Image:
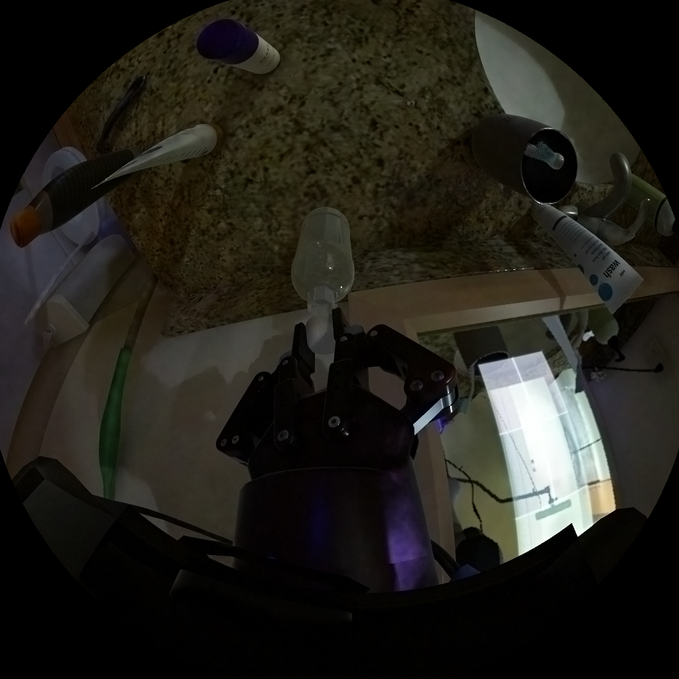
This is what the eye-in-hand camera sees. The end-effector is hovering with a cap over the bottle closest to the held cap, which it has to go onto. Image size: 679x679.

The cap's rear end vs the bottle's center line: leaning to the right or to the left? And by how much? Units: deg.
Right, 8°
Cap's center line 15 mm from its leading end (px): [325, 340]
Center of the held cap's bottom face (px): [323, 325]
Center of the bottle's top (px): [320, 308]
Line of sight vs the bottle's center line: 44°
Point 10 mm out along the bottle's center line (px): [320, 317]

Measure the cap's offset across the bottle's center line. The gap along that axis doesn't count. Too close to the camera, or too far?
Too far.

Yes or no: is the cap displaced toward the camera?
No
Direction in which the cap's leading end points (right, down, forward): [-0.15, -0.77, 0.61]
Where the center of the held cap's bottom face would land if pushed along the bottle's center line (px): [323, 313]
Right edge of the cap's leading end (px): [341, 324]

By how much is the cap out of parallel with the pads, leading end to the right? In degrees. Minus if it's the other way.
1
